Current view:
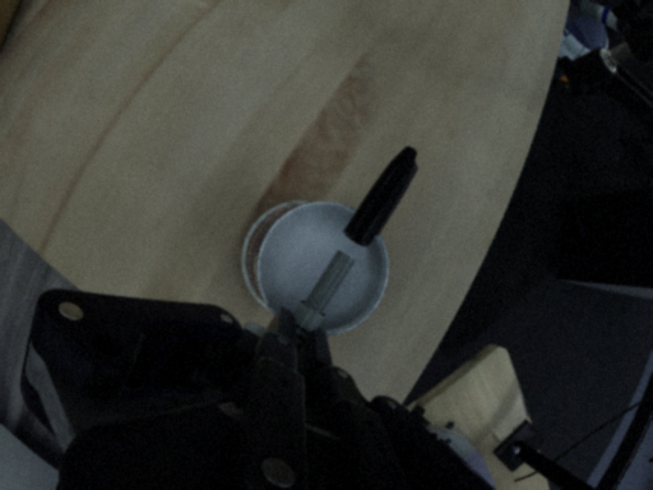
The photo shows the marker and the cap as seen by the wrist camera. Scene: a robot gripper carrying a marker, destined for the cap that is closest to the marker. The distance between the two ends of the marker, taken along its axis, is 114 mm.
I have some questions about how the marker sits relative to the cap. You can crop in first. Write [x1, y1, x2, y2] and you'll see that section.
[270, 200, 400, 330]
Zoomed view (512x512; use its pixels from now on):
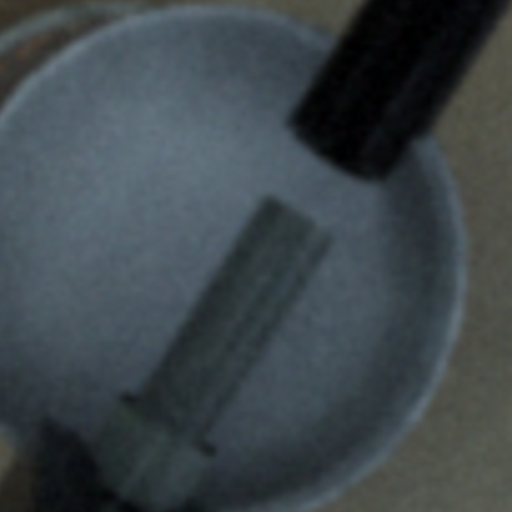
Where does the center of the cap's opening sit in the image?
(333, 155)
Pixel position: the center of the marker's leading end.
(300, 216)
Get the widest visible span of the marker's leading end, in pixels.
82 px
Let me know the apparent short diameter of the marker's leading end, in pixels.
3 px
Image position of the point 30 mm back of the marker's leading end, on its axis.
(152, 448)
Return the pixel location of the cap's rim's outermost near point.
(337, 149)
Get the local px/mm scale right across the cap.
9.1
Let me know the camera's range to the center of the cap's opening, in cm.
14.6 cm
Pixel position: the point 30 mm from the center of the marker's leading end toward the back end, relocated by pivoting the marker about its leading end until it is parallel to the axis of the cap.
(150, 450)
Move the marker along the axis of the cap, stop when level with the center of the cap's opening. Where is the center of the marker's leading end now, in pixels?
(338, 156)
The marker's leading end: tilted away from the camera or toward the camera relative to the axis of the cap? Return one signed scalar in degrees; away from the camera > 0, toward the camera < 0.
-4.2
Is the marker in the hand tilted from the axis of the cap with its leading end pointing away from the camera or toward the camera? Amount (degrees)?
toward, 4.2°
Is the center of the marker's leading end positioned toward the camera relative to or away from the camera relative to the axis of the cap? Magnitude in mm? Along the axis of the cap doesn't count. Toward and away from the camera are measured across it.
Can't tell exactly from this view: somewhere between 5.0 mm toward and 10.0 mm away. I'd look again from closer, or from another side.
